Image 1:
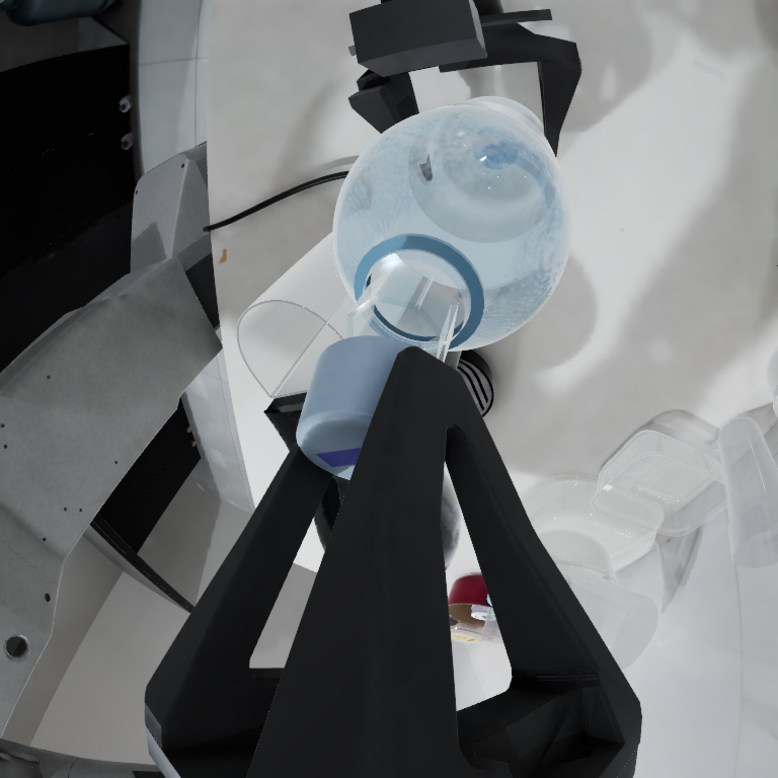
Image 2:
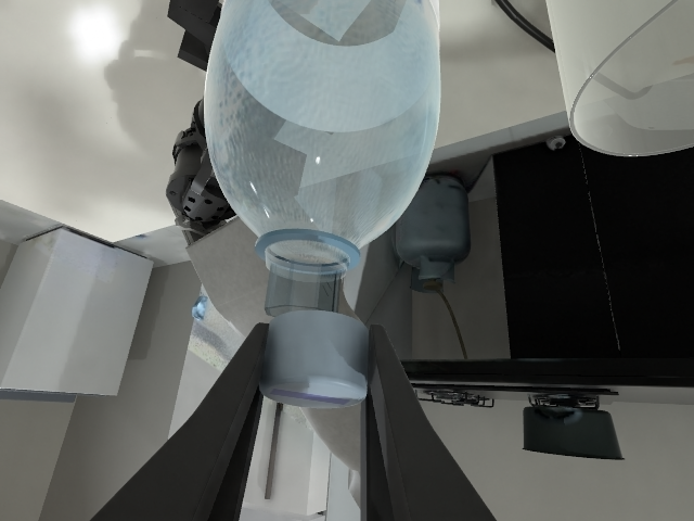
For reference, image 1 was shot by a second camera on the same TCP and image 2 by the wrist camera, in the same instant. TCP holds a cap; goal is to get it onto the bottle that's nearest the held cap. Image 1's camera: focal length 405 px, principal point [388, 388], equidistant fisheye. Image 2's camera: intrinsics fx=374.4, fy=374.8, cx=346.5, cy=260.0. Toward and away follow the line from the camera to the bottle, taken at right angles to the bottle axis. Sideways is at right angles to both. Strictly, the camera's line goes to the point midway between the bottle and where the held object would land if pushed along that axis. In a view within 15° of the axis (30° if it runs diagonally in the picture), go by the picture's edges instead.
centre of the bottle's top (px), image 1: [394, 342]
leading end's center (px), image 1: [381, 384]
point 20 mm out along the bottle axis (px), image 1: [360, 409]
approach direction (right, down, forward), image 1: [0.30, -0.66, 0.69]
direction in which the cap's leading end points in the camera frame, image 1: [0.15, -0.79, 0.60]
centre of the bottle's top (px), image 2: [301, 314]
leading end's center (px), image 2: [318, 333]
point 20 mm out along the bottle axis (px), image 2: [293, 385]
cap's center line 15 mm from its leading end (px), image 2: [313, 387]
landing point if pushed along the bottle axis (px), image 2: [320, 313]
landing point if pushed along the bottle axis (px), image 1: [389, 367]
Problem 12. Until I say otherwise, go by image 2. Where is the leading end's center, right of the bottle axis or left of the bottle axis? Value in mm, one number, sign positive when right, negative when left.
5.5
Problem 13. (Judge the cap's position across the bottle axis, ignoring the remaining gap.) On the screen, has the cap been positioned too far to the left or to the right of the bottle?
It has been positioned too far to the right.
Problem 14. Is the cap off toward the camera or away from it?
toward
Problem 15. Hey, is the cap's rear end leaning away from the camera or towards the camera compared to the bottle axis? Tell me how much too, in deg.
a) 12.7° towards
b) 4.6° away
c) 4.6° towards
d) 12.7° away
a
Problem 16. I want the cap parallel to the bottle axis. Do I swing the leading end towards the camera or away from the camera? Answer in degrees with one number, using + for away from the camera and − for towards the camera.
-12.7
